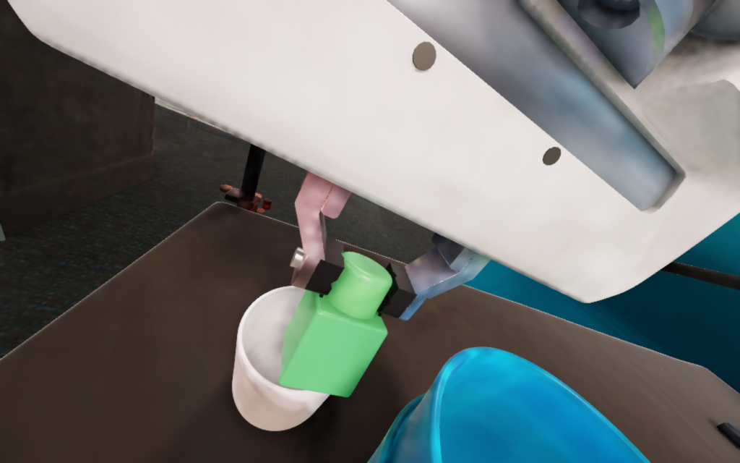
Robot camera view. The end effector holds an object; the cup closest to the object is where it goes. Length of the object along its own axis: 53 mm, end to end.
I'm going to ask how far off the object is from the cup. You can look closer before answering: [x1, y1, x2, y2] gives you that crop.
[140, 173, 430, 463]
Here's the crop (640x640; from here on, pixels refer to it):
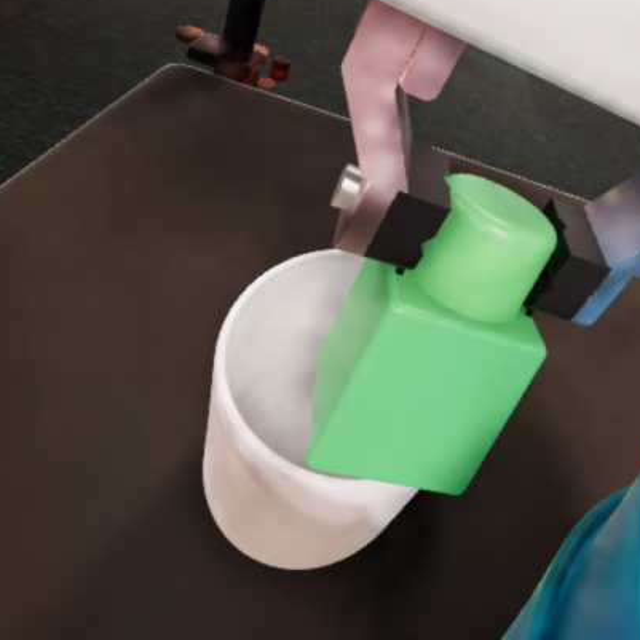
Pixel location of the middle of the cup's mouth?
[363, 347]
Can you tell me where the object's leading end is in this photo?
[384, 417]
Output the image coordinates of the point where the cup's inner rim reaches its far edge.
[405, 269]
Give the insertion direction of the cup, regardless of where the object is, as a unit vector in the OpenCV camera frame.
[-0.40, 0.81, 0.43]
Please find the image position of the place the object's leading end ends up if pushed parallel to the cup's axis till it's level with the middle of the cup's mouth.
[377, 432]
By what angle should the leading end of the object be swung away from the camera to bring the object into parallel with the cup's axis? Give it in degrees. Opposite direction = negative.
16
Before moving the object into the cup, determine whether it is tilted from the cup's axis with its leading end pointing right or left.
Left
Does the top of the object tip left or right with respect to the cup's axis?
Right
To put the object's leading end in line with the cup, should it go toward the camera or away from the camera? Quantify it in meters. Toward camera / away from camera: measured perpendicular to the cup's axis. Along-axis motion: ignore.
Away, 0.0173 m
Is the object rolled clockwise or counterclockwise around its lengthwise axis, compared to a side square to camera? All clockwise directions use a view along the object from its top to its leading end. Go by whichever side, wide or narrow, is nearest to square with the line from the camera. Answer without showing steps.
Counterclockwise
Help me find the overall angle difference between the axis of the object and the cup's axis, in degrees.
16°
